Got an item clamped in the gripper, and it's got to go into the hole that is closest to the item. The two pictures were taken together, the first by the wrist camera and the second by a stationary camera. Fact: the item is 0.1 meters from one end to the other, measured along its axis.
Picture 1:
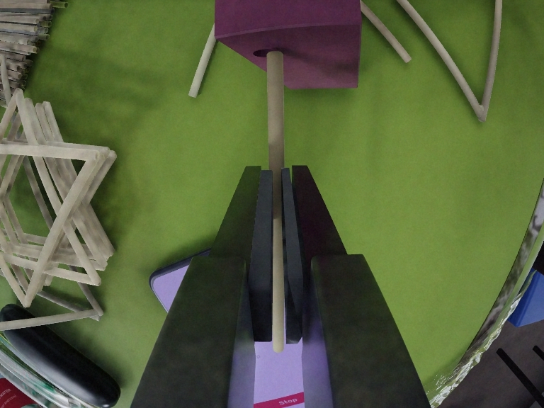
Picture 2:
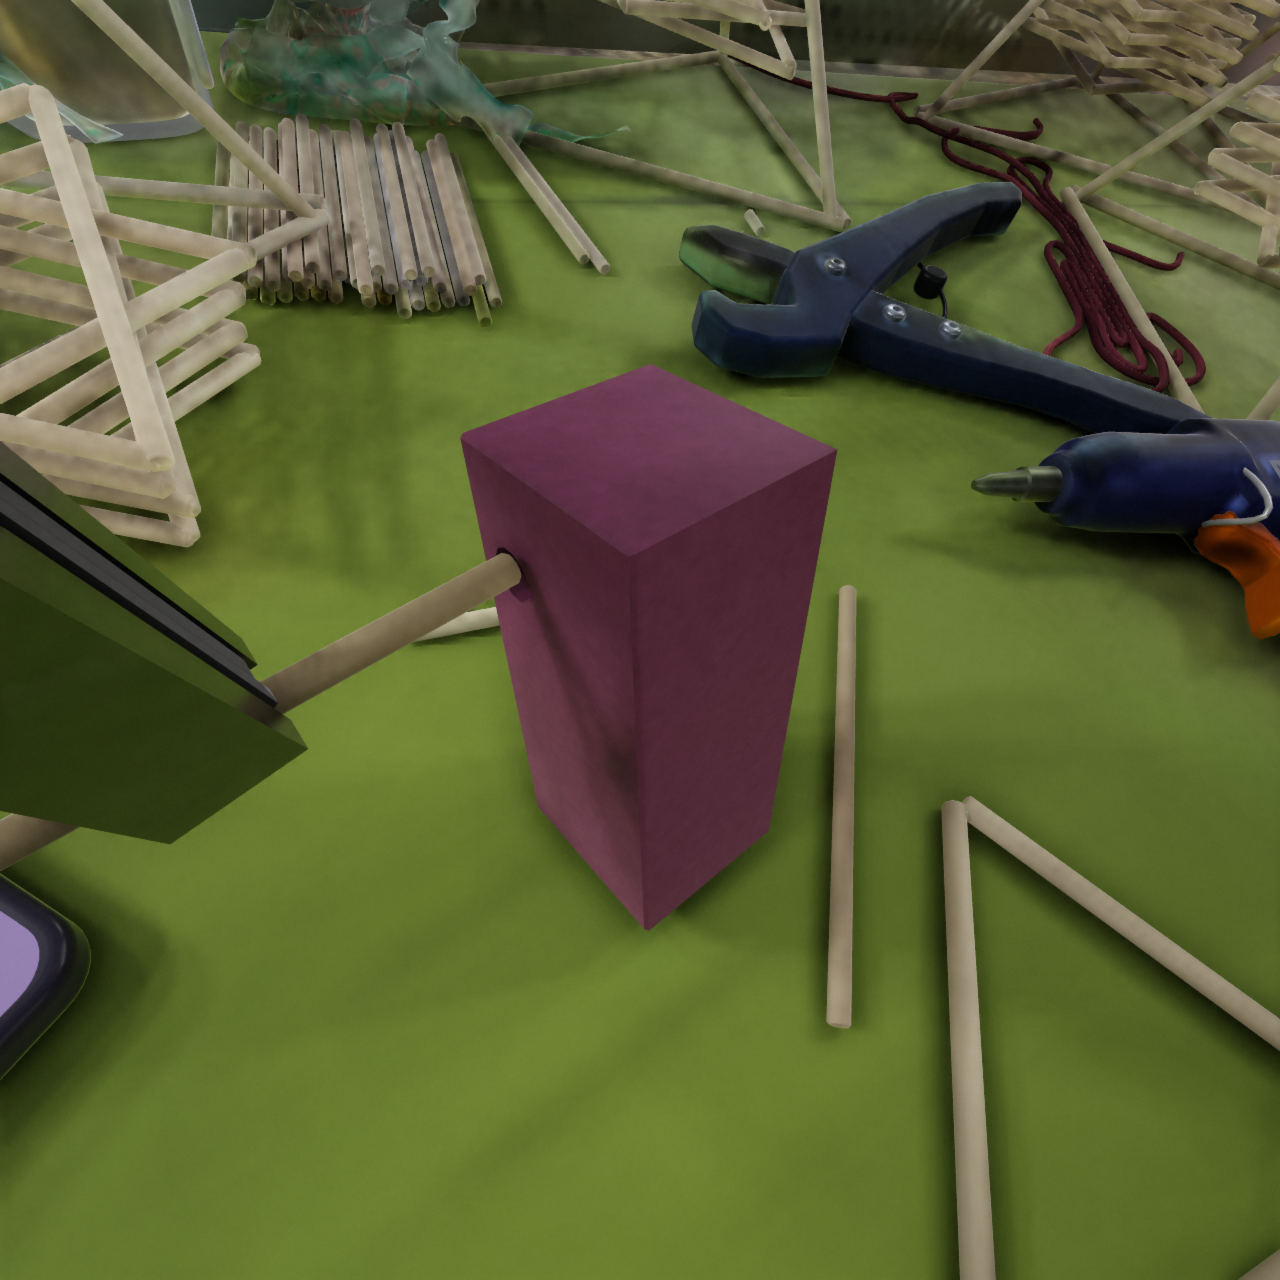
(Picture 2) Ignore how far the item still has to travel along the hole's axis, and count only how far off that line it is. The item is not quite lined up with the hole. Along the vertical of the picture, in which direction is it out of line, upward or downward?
Upward
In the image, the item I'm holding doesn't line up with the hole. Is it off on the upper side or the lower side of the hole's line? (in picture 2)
upper
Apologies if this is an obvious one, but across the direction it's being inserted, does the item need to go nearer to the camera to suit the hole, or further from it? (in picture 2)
further
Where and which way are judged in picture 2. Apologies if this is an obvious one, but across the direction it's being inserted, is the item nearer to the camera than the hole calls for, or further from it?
nearer
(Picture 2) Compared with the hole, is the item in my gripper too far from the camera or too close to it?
It's too close to the camera.
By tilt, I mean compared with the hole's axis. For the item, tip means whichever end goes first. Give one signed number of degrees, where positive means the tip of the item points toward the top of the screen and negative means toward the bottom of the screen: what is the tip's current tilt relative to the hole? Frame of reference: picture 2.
3
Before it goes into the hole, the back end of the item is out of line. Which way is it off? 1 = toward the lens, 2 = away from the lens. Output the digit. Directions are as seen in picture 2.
2
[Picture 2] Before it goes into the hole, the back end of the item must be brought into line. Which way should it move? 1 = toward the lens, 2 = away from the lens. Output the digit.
1
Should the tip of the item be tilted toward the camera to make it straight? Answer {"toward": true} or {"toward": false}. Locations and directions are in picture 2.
{"toward": false}
